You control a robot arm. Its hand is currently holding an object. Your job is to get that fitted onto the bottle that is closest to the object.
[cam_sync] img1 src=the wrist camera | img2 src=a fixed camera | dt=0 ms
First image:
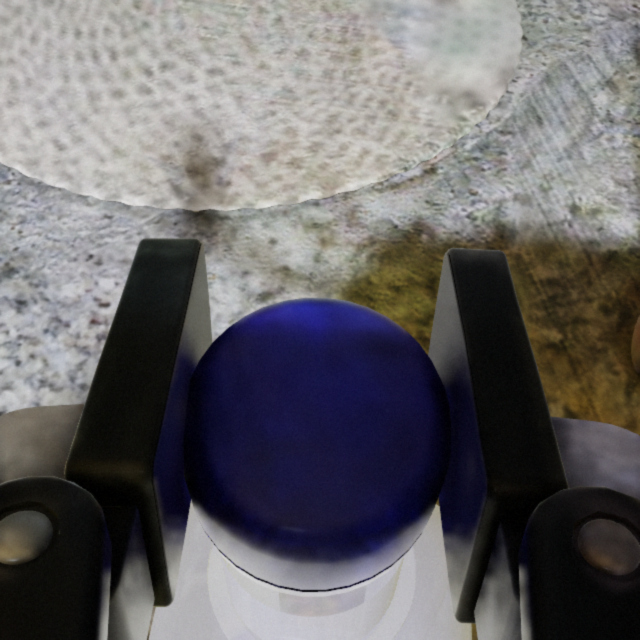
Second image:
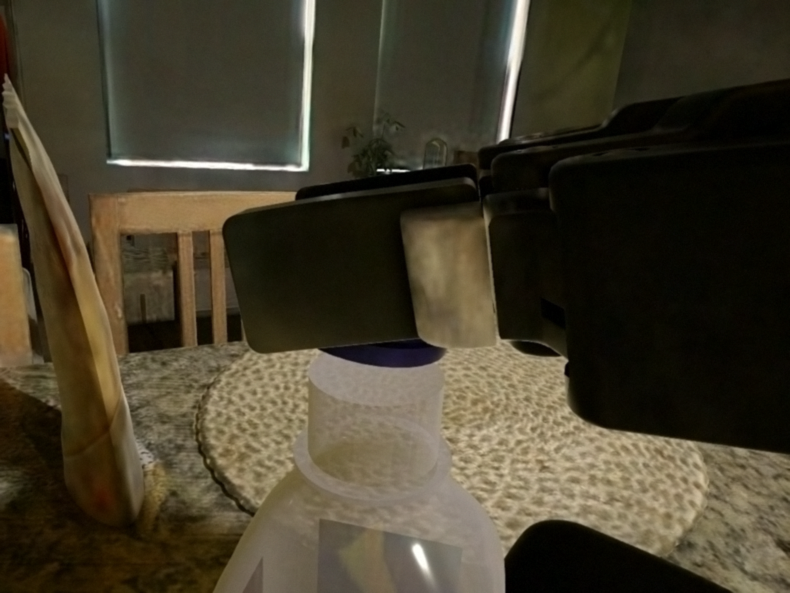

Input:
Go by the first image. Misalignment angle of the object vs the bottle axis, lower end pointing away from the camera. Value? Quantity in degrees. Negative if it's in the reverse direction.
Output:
8
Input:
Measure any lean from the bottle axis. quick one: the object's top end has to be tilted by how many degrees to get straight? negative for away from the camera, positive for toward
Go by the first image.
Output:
-8°
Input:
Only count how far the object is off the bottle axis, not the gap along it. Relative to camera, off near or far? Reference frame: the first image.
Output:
Far
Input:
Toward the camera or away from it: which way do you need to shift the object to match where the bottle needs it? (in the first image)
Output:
Toward
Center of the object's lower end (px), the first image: (314, 470)
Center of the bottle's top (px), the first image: (312, 516)
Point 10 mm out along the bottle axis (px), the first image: (313, 483)
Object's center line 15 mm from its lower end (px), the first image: (315, 426)
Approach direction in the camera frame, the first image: [-0.02, 0.61, 0.79]
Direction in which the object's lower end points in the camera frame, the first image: [-0.01, 0.49, 0.87]
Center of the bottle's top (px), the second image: (377, 371)
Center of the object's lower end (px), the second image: (367, 328)
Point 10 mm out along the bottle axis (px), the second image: (381, 323)
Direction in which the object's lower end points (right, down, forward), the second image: [-0.22, 0.92, 0.32]
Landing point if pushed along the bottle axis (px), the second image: (364, 370)
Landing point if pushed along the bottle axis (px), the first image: (313, 498)
